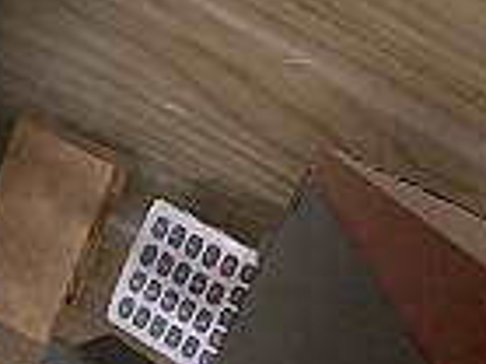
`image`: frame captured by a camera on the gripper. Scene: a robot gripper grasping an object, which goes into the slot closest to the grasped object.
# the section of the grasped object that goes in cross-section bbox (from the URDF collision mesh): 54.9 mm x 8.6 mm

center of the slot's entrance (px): (89, 250)
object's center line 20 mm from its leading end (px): (172, 281)
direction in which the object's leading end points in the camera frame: [-0.86, -0.46, 0.24]
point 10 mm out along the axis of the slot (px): (110, 261)
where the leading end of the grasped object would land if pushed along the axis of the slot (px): (86, 234)
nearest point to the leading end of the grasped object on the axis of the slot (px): (131, 271)

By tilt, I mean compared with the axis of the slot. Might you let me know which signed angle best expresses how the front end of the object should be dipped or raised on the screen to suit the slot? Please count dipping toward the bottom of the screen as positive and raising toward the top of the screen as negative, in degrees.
+3°

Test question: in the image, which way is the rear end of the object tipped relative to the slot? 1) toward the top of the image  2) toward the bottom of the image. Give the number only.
2

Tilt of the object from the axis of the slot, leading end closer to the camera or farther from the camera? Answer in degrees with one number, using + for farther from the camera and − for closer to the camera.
9

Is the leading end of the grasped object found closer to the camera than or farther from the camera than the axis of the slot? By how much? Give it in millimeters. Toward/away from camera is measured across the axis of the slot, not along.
Can't tell exactly from this view: somewhere between 32.0 mm closer and 10.0 mm closer. A closer look or another angle would help.

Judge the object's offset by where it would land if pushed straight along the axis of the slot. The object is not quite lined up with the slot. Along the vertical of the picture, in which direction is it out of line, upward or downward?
Upward
